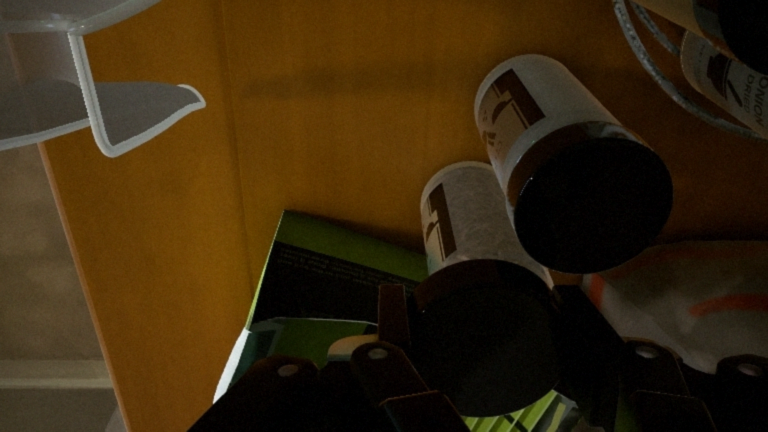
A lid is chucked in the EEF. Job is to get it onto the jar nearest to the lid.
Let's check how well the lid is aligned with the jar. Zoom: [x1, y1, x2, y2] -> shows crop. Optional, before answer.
[260, 30, 660, 430]
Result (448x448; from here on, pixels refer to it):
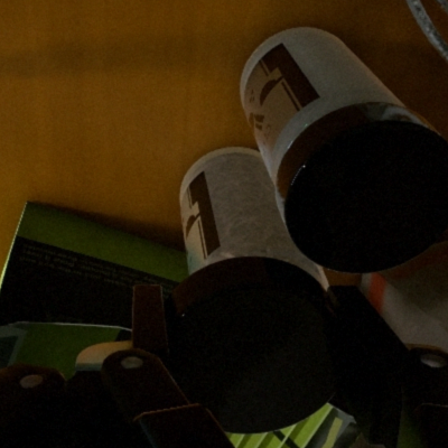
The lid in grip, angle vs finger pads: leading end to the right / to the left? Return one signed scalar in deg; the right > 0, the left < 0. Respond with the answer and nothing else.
1
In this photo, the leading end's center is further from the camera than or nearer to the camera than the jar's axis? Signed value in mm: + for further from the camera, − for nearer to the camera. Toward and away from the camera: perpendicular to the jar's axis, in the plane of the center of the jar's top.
-21.4
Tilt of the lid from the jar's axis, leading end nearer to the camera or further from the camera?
further
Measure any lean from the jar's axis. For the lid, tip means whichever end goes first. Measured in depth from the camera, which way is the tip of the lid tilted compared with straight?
Away from the camera
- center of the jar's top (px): (263, 306)
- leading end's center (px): (245, 332)
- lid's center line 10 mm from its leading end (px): (251, 358)
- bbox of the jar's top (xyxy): [196, 252, 330, 355]
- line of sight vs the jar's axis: 41°
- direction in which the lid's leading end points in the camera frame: [0.01, -0.45, 0.89]
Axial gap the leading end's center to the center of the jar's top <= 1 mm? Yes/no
no
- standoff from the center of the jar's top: 32.7 mm
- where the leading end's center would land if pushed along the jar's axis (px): (228, 257)
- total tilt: 4°
